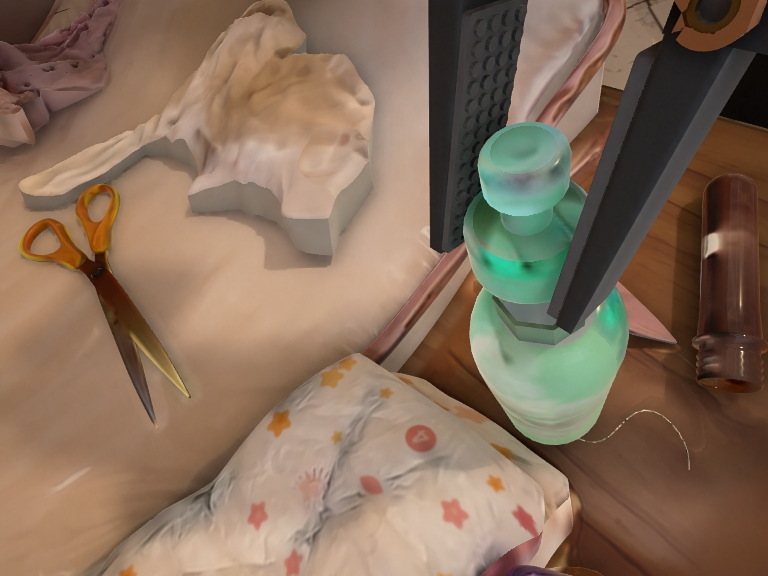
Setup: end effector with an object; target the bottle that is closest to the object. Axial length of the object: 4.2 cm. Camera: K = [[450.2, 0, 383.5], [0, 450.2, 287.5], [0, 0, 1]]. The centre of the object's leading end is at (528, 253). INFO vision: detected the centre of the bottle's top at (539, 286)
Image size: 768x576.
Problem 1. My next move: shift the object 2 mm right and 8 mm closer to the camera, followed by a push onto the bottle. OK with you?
Not yet. Swing the object's upper end 2 deg left and 3 deg closer to the camera, pivoting on its leading end. Then make that move, and slide it straight on.
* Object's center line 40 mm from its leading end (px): (522, 156)
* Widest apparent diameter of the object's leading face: 121 px
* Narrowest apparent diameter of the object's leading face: 97 px
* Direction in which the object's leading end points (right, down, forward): [0.30, 0.46, 0.83]
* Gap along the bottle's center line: 6 mm
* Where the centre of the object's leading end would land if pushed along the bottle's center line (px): (529, 262)
